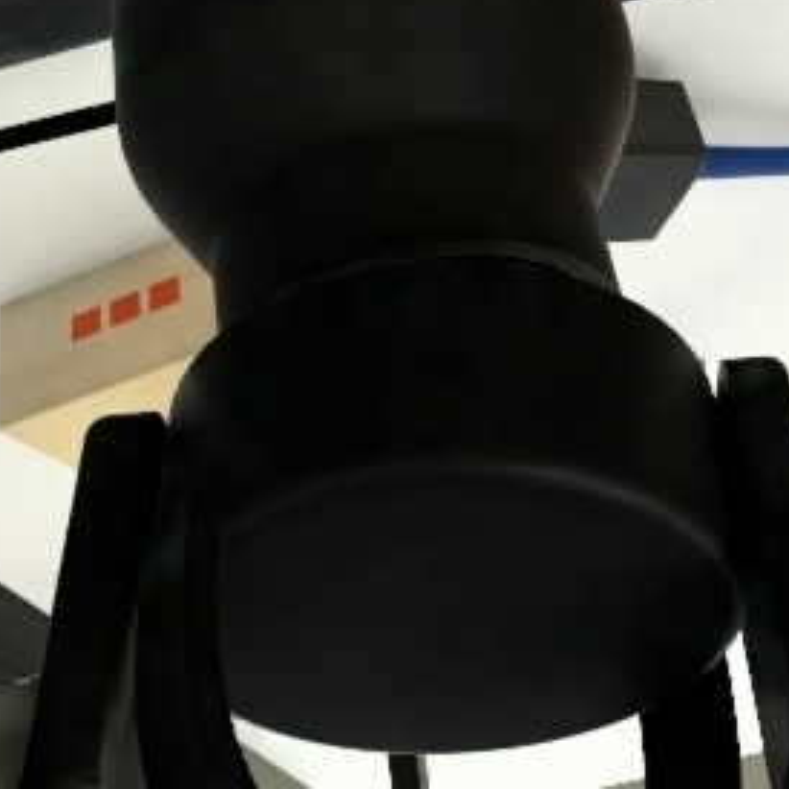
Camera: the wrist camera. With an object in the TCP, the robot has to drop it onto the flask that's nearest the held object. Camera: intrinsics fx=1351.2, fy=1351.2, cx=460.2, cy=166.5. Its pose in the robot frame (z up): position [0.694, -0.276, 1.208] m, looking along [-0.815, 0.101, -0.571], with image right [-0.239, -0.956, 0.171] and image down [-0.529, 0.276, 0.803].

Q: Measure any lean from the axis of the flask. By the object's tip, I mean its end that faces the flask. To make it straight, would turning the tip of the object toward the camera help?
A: Yes
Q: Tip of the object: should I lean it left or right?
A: Left.
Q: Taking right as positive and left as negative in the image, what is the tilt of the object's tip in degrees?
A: 7°
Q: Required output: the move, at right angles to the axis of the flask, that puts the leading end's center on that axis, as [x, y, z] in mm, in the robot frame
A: [-14.8, 3.0, 0.0]
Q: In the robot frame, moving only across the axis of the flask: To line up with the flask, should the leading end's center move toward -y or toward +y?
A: +y
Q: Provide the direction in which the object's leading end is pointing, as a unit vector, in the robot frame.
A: [-0.20, -0.08, -0.98]
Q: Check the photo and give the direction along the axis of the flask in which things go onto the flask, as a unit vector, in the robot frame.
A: [0.00, 0.00, -1.00]
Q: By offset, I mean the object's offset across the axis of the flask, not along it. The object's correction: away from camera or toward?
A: Away from the camera.
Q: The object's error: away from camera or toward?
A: Toward the camera.
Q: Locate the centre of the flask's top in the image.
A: (426, 354)
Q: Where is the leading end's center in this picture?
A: (443, 435)
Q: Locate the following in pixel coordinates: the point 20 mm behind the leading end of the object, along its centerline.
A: (449, 602)
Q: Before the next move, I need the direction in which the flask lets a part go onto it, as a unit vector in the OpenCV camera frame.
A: [-0.17, -0.80, 0.57]
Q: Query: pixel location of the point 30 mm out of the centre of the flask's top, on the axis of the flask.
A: (467, 583)
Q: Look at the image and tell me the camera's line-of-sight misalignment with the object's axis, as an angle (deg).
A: 56
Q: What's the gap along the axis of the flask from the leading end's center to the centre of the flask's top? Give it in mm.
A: 18.0 mm
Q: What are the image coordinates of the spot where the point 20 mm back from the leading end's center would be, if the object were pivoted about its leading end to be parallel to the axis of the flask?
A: (475, 613)
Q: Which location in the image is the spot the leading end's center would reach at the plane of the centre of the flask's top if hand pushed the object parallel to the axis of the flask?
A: (418, 295)
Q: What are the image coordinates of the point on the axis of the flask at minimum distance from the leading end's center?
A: (450, 486)
